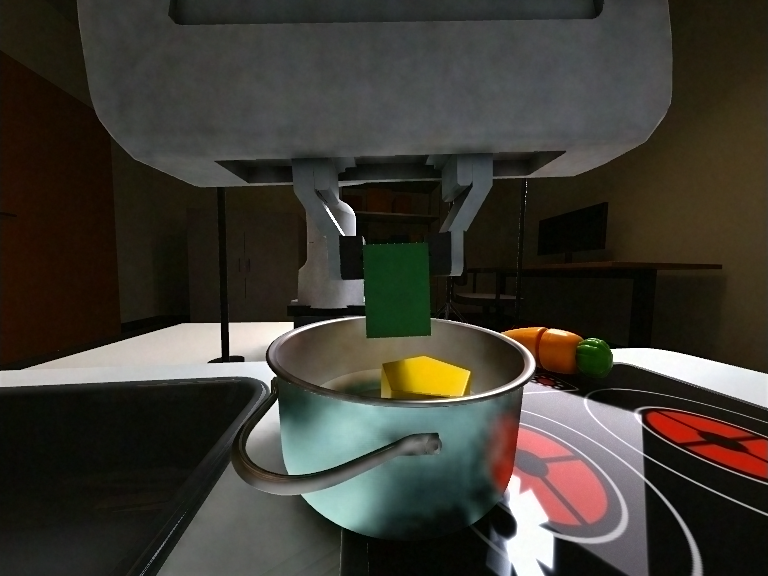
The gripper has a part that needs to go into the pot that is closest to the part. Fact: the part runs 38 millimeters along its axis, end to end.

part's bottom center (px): [395, 327]
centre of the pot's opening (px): [396, 336]
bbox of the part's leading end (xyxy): [366, 319, 431, 338]
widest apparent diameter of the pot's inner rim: 252 px
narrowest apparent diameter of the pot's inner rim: 80 px
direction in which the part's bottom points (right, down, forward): [0.04, 1.00, 0.03]
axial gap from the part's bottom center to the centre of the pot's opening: 7 mm
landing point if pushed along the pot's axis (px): [395, 340]
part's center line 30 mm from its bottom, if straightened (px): [396, 265]
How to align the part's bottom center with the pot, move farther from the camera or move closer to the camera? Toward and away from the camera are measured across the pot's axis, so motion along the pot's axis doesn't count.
farther
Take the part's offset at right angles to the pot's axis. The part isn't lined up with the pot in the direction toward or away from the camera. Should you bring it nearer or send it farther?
Farther
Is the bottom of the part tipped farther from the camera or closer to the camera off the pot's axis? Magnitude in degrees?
closer, 1.5°
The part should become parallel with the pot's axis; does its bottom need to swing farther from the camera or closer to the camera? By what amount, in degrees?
farther, 1.5°
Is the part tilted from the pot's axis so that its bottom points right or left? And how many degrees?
right, 3.1°
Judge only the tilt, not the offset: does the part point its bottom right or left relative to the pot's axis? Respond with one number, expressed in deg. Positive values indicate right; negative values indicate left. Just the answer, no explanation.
3.1
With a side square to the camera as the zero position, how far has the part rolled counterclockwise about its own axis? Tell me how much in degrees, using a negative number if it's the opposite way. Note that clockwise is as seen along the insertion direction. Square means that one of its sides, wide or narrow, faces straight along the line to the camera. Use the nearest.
3.7
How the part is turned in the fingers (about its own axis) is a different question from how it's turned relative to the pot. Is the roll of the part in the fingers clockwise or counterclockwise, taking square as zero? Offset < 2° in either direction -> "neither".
neither
